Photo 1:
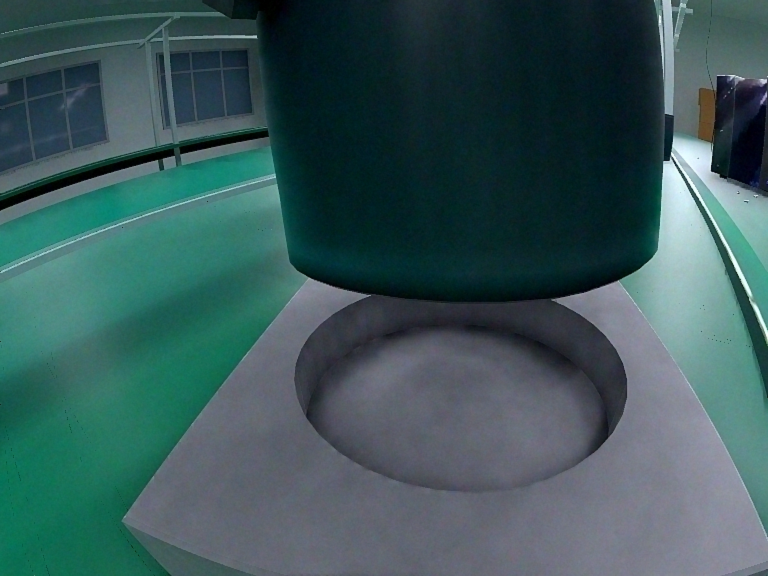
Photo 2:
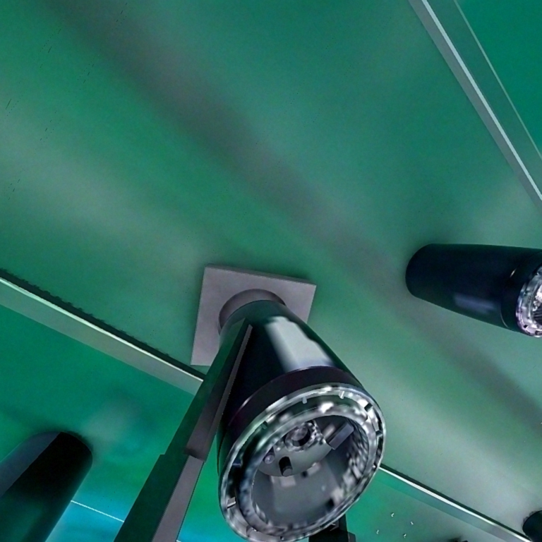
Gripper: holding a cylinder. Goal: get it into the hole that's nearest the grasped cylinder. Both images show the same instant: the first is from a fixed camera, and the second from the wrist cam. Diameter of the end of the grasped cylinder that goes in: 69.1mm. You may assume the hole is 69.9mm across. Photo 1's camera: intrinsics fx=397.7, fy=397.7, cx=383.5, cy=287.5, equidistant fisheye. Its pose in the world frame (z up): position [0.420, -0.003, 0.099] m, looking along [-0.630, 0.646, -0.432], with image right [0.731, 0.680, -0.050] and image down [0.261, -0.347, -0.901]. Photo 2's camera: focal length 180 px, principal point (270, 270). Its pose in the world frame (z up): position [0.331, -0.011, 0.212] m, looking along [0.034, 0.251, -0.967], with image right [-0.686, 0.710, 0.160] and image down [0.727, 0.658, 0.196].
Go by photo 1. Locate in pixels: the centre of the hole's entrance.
(463, 352)

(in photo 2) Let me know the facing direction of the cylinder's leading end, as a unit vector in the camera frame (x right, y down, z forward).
[-0.25, -0.15, 0.95]

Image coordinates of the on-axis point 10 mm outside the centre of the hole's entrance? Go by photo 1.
(465, 310)

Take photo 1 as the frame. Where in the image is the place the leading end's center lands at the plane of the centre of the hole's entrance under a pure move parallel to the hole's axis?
(467, 341)

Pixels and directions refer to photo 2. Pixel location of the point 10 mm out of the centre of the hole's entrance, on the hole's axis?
(255, 328)

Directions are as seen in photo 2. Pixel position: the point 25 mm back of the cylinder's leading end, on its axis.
(268, 357)

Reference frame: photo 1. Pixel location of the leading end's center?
(472, 234)

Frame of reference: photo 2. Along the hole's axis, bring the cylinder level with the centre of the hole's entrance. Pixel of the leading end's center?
(258, 324)

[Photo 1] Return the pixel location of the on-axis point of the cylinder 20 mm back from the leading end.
(466, 129)

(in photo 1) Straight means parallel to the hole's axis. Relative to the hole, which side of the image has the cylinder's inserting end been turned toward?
Right

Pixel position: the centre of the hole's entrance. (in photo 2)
(254, 323)

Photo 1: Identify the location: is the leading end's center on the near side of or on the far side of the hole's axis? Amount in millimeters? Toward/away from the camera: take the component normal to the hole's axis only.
4.2 mm to the far side

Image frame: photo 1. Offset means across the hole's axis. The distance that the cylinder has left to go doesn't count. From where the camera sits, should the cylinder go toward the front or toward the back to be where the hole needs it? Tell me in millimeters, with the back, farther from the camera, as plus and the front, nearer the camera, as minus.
-4.2 mm

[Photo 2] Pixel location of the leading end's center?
(261, 338)

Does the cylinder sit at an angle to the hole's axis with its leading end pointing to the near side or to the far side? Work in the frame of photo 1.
Near side

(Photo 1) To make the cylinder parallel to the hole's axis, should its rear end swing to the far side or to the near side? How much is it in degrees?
5° to the near side

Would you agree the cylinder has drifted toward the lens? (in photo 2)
No

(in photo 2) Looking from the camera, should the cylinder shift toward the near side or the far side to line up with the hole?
Near side

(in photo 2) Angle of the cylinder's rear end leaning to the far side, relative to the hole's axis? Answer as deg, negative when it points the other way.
-2
